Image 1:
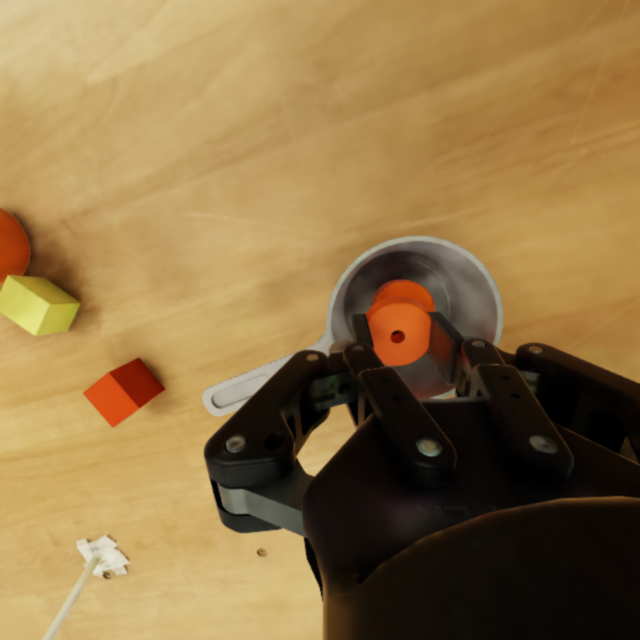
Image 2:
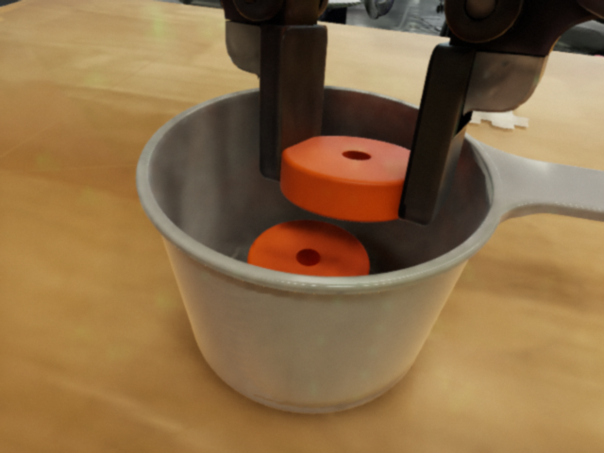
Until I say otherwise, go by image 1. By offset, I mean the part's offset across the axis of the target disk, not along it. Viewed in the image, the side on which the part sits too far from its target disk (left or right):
Left
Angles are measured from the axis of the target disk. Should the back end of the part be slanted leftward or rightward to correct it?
It should be slanted leftward.
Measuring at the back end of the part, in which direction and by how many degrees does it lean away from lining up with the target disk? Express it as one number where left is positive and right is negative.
-6°
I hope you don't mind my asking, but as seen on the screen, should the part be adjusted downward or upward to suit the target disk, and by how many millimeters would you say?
Upward, 5 mm
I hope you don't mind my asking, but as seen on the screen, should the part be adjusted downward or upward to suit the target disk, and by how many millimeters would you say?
Upward, 5 mm
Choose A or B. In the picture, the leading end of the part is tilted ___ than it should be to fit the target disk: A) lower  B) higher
B
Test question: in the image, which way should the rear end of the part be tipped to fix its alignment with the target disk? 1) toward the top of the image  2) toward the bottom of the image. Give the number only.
1
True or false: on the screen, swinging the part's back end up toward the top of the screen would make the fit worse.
False
